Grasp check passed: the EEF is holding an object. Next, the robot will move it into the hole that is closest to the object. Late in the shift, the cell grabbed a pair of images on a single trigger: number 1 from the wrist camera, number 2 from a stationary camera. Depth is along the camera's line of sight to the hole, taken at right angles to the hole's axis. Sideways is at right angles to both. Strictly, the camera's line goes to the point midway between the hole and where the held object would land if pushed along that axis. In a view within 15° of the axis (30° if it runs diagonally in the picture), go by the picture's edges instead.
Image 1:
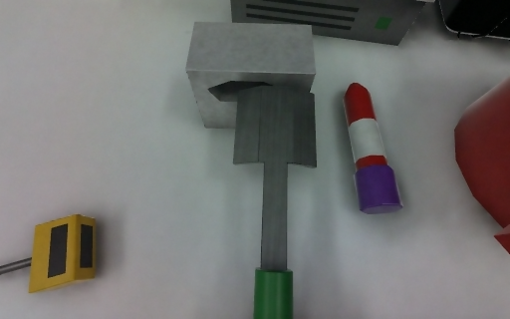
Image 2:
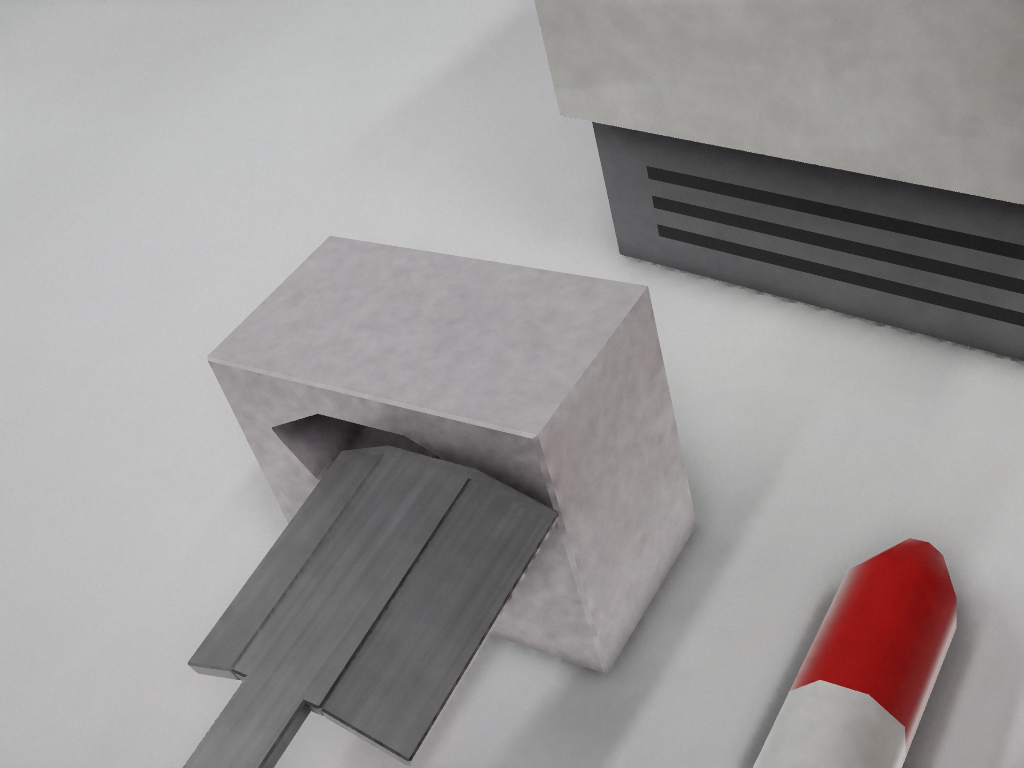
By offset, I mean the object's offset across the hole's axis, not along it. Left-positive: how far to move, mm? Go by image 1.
14 mm
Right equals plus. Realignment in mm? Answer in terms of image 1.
-14 mm
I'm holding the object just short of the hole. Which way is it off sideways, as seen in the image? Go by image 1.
Right.
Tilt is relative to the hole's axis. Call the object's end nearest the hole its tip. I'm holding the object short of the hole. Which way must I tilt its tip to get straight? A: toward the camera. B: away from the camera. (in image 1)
B
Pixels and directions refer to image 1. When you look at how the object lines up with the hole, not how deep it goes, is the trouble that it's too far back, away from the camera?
No
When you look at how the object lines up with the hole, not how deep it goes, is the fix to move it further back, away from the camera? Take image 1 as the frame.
Yes
